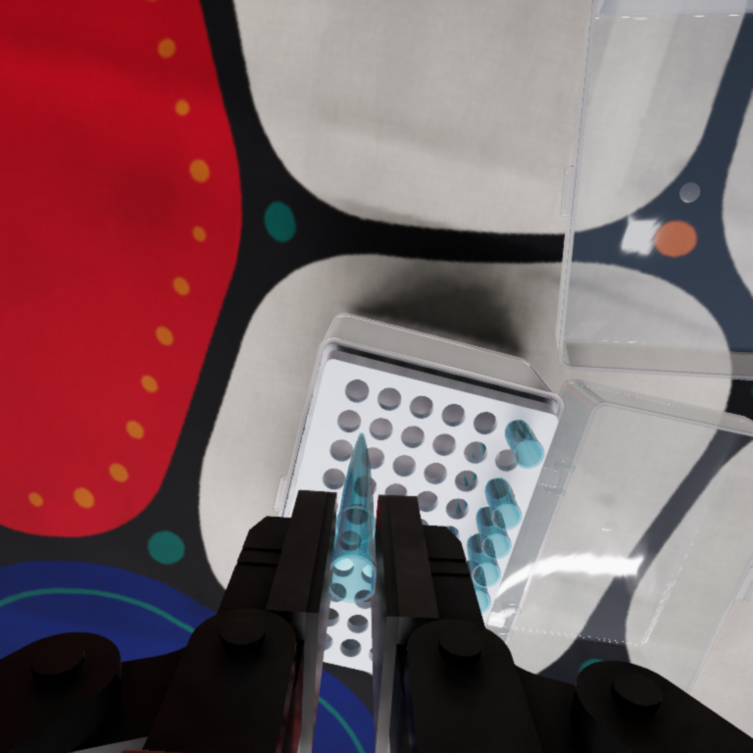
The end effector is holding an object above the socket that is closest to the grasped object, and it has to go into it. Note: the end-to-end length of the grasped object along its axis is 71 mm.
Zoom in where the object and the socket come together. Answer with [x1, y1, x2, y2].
[310, 350, 470, 510]
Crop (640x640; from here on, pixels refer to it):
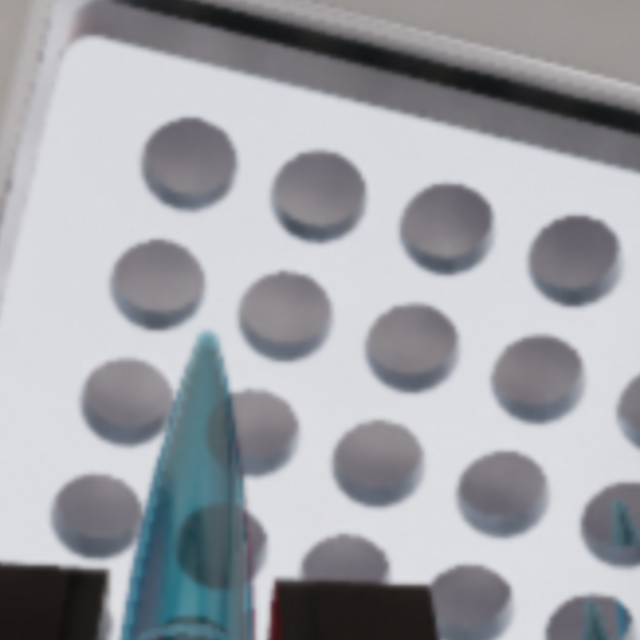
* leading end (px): (207, 340)
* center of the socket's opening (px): (190, 163)
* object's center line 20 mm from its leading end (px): (200, 452)
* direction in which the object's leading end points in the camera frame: [0.00, -0.25, 0.97]
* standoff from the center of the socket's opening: 33.0 mm
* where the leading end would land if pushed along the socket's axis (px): (224, 185)
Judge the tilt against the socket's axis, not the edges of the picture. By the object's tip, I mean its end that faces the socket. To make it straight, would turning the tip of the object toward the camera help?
Yes
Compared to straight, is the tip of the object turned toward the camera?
No
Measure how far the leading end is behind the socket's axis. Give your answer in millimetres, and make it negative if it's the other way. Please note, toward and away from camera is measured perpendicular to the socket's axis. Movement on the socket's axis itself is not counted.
1.4
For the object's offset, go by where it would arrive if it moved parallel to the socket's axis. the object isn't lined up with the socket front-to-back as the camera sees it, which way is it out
back, away from the camera
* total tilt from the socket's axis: 3°
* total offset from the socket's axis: 3.2 mm
